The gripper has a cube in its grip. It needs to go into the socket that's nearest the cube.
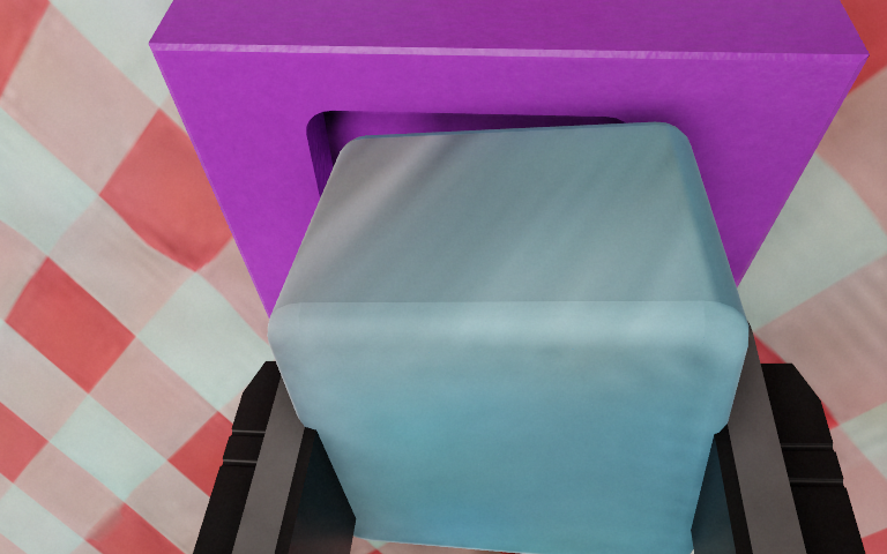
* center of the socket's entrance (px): x=466, y=230
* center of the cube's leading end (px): x=512, y=261
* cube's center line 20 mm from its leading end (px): x=508, y=349
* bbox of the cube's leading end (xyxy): [331, 114, 694, 361]
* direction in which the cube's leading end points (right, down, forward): [0.11, -0.67, 0.73]
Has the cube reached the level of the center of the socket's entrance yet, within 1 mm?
no
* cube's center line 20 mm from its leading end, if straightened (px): x=512, y=364
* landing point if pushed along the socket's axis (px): x=513, y=213
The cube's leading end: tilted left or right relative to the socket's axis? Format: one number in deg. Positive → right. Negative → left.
2.1
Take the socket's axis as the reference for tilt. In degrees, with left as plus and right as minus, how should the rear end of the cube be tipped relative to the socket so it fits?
-2.1°
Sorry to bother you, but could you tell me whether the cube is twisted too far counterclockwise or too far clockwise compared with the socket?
Counterclockwise
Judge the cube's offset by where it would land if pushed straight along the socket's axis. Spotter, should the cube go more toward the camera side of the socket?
No
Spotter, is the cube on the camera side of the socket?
Yes
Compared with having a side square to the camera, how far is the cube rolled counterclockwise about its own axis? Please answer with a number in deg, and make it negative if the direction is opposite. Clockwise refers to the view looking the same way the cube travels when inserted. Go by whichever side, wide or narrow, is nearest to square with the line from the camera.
4.5
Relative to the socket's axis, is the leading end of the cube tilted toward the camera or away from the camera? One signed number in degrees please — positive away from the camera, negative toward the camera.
10.4
